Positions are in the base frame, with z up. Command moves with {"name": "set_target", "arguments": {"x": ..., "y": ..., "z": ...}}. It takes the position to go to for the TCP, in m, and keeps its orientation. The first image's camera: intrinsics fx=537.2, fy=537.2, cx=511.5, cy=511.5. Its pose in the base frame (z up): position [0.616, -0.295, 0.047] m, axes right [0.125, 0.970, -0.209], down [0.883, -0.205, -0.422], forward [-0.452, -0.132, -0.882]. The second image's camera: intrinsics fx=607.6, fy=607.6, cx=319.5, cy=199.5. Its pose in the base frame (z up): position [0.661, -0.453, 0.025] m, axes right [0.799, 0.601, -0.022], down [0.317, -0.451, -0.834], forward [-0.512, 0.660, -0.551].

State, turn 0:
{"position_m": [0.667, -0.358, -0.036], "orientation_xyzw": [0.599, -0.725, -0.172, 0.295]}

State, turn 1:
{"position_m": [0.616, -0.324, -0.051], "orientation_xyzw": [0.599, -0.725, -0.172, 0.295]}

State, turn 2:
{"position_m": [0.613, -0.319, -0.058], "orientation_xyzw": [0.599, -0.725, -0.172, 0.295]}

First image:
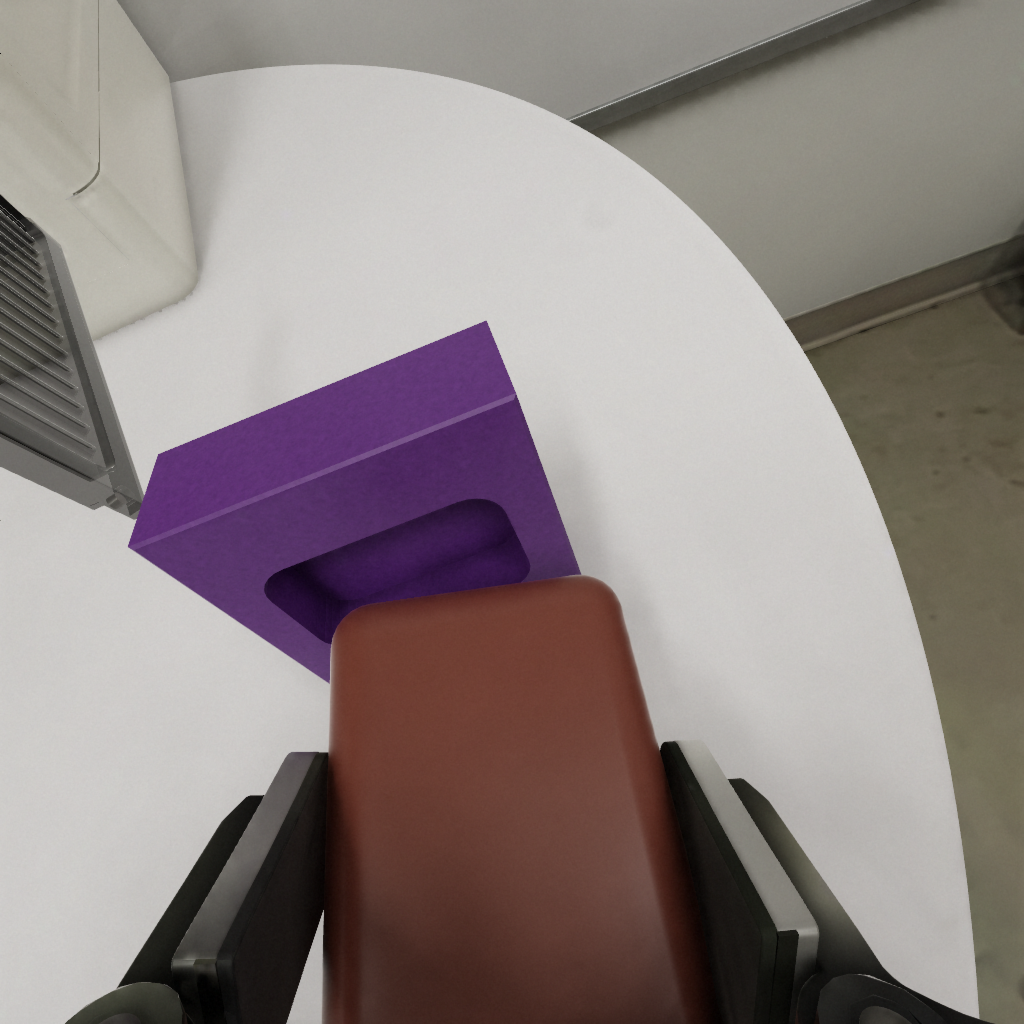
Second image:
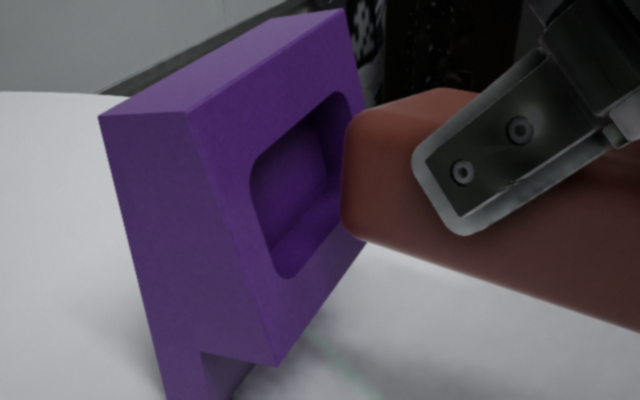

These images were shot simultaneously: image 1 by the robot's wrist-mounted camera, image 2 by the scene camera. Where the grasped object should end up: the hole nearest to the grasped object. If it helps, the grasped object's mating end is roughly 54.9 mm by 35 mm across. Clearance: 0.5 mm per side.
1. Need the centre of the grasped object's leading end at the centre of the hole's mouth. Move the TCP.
{"name": "set_target", "arguments": {"x": 0.602, "y": -0.336, "z": -0.062}}
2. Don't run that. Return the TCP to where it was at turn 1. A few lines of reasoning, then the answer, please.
Now at [0.613, -0.319, -0.058]
Move by [0.003, -0.005, 0.007]
x: 0.613 + 0.003 = 0.616
y: -0.319 - 0.005 = -0.324
z: -0.058 + 0.007 = -0.051
So: {"name": "set_target", "arguments": {"x": 0.616, "y": -0.324, "z": -0.051}}
